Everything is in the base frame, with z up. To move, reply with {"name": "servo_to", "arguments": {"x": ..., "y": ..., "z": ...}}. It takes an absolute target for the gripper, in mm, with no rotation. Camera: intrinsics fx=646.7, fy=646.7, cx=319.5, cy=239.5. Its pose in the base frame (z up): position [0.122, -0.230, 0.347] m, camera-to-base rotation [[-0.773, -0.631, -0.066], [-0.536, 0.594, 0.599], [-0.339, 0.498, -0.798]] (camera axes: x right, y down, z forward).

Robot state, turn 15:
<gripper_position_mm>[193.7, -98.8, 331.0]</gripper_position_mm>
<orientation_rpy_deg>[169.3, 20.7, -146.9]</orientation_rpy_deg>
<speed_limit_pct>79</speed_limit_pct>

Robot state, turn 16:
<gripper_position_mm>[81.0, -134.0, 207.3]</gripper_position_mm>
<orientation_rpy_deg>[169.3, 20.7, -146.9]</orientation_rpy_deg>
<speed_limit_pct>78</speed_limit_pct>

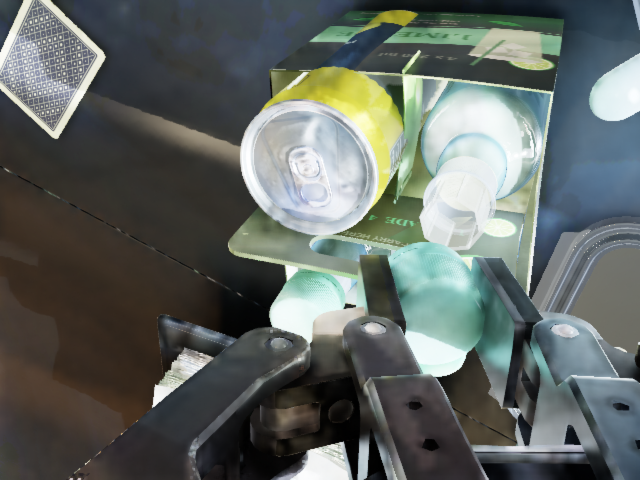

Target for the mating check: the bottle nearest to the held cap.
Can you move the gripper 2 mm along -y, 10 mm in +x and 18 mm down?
{"name": "servo_to", "arguments": {"x": 91.0, "y": -136.0, "z": 189.3}}
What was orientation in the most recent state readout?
[169.3, 20.7, -146.9]
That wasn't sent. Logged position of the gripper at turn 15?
[193.7, -98.8, 331.0]
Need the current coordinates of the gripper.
[81.0, -134.0, 207.3]
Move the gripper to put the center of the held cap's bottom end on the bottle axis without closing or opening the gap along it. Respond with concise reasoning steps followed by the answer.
Now at [81.0, -134.0, 207.3]
Move by [-2.5, 1.5, 0.0]
x: 81.0 - 2.5 = 78.5
y: -134.0 + 1.5 = -132.5
z: 207.3 + 0.0 = 207.3
Answer: {"name": "servo_to", "arguments": {"x": 78.5, "y": -132.5, "z": 207.3}}
